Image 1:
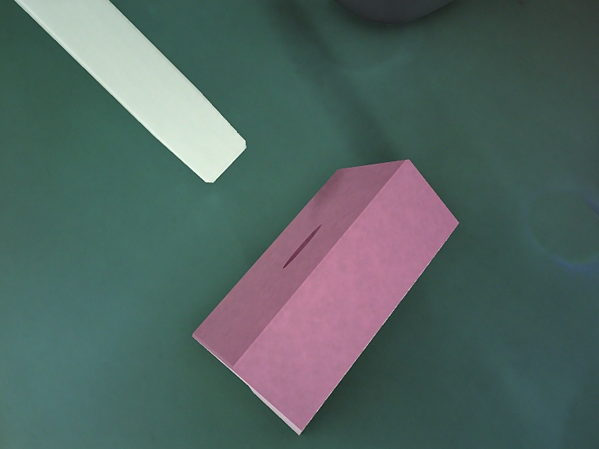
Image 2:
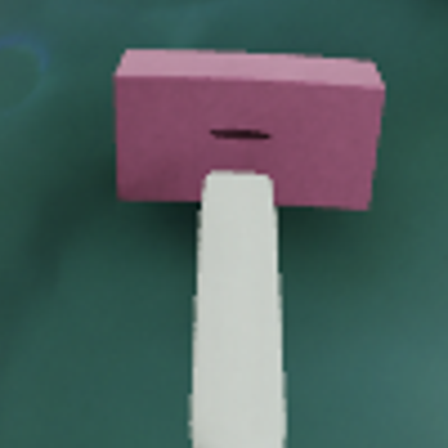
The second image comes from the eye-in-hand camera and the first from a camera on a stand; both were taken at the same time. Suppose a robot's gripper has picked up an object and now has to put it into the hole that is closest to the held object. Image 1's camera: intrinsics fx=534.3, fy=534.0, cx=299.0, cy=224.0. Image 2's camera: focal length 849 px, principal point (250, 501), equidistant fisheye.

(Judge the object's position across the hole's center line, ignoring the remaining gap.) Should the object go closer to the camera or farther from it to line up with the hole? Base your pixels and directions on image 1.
Farther
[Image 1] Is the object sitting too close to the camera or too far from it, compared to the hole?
Too close
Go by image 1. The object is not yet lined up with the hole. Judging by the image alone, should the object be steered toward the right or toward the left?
Toward the left
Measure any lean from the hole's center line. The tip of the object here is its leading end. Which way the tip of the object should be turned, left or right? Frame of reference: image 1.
It should be turned to the left.
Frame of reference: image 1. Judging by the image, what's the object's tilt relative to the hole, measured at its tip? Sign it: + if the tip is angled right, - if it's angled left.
2.3°
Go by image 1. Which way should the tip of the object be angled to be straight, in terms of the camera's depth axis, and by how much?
Away from the camera, 5.0°
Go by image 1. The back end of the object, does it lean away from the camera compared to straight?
Yes
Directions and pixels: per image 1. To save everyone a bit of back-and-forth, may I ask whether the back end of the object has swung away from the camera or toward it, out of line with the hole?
Away
